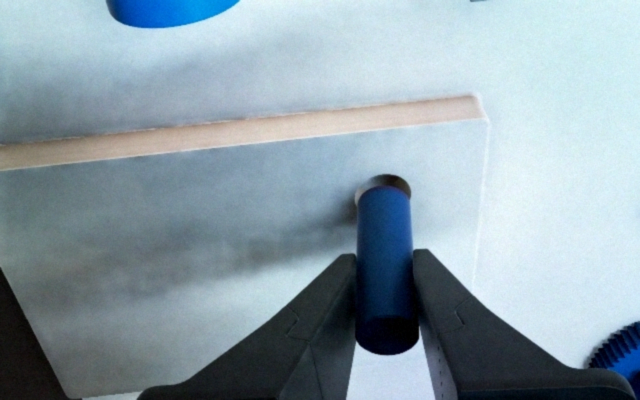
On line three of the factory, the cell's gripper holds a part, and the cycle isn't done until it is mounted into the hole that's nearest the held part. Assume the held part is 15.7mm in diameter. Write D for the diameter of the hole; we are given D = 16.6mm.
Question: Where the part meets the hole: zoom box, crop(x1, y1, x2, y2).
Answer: crop(250, 120, 490, 360)
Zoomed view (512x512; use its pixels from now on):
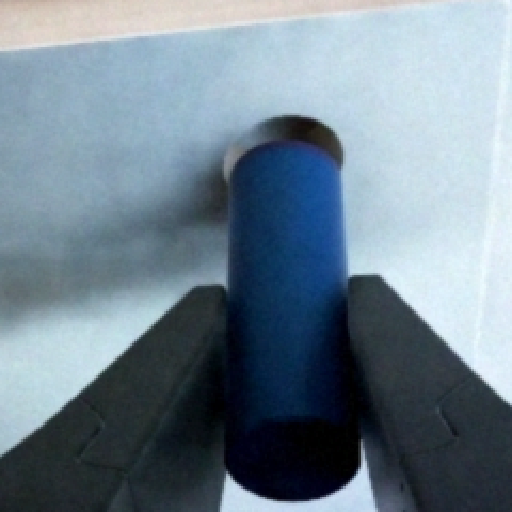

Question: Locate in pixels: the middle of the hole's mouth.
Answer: [283, 164]

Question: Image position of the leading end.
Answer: [285, 180]

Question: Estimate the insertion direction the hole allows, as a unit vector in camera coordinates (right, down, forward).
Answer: [-0.09, -0.63, 0.77]

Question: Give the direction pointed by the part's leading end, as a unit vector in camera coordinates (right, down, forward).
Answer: [0.05, -0.65, 0.75]

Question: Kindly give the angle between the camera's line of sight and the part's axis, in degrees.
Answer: 41°

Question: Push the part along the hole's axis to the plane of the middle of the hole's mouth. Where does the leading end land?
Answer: [281, 166]

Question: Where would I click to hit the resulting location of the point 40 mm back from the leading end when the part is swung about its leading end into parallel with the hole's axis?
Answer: [338, 395]

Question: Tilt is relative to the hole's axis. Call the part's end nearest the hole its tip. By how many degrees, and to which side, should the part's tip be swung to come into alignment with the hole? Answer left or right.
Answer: 8 degrees, left

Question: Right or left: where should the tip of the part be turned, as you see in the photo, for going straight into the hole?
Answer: left

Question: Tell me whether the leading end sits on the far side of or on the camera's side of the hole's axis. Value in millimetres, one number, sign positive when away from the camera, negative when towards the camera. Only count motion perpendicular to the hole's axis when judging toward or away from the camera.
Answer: 0.4

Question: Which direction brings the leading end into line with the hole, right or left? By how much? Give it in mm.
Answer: right, 0.3 mm

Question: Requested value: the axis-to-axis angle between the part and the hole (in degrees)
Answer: 8°
